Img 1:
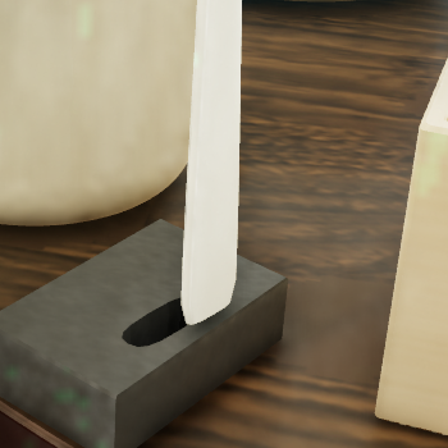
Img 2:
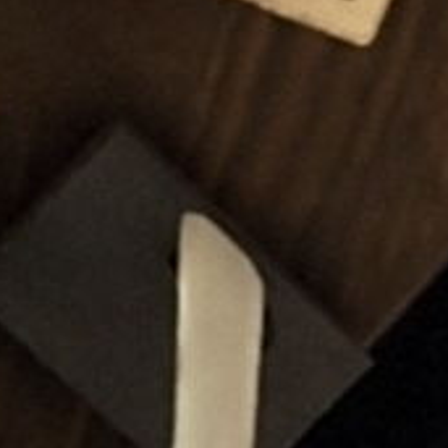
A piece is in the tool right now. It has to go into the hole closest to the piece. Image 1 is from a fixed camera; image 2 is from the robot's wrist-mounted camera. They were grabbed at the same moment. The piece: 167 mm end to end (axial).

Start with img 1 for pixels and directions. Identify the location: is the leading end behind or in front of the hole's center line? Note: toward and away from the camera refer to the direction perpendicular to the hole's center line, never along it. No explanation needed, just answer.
Behind

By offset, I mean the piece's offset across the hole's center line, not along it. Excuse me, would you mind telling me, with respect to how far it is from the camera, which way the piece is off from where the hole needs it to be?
Too far from the camera

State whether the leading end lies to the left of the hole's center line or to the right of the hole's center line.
Right

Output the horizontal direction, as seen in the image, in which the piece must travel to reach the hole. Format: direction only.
left

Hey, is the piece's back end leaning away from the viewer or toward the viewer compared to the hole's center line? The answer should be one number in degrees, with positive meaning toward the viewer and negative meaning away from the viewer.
-5.3

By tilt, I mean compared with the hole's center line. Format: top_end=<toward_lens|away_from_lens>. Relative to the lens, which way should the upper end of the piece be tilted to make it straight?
top_end=toward_lens

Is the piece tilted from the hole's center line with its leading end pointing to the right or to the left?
Right
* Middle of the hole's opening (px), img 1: [165, 320]
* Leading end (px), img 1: [208, 312]
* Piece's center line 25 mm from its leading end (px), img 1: [212, 188]
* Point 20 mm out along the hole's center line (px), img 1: [170, 227]
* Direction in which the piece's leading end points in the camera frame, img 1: [-0.04, 0.91, 0.41]
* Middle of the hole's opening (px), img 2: [222, 297]
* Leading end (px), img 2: [222, 246]
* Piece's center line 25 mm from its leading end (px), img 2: [221, 285]
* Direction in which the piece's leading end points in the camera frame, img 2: [0.07, -0.21, 0.97]
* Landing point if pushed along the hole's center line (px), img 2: [221, 243]
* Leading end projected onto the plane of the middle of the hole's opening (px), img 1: [207, 319]

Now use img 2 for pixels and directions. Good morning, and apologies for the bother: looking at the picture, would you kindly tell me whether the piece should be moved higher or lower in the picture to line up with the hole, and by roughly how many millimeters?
Lower, by 7.8 mm

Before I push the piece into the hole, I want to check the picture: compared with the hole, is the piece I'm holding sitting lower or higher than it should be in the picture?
higher

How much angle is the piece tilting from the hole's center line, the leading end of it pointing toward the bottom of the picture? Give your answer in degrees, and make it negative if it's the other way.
-1.2
